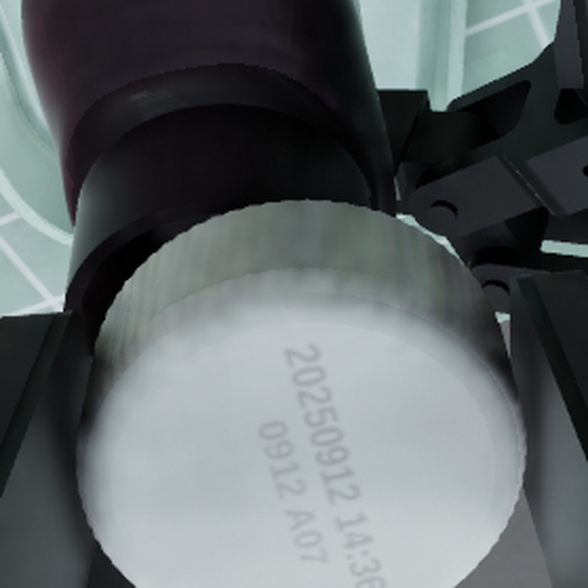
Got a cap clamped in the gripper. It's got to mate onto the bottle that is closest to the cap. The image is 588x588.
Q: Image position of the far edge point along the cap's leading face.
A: (303, 542)

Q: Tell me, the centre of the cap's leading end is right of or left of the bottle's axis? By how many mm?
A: right, 7.9 mm

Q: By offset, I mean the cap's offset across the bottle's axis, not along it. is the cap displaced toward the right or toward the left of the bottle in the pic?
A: toward the right

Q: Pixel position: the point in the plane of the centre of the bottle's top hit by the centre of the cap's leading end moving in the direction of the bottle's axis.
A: (298, 294)

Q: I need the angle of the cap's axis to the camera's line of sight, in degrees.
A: 34°

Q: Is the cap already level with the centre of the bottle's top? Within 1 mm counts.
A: no

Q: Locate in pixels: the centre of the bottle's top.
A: (226, 324)

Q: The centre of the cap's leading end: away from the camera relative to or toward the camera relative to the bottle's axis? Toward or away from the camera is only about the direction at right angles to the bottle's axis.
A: toward

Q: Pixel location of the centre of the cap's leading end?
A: (303, 382)

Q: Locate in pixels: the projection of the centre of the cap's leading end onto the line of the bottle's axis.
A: (225, 412)

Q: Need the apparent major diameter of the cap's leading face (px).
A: 413 px

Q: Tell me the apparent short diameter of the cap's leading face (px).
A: 344 px

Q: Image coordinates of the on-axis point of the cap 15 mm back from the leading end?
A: (306, 475)

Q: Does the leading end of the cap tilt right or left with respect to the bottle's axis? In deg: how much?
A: right, 1°

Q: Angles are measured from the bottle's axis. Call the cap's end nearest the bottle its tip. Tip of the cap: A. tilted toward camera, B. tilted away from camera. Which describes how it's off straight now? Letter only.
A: B

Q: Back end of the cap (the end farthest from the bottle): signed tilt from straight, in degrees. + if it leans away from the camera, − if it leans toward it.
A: -13°

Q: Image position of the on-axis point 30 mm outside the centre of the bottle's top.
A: (224, 553)
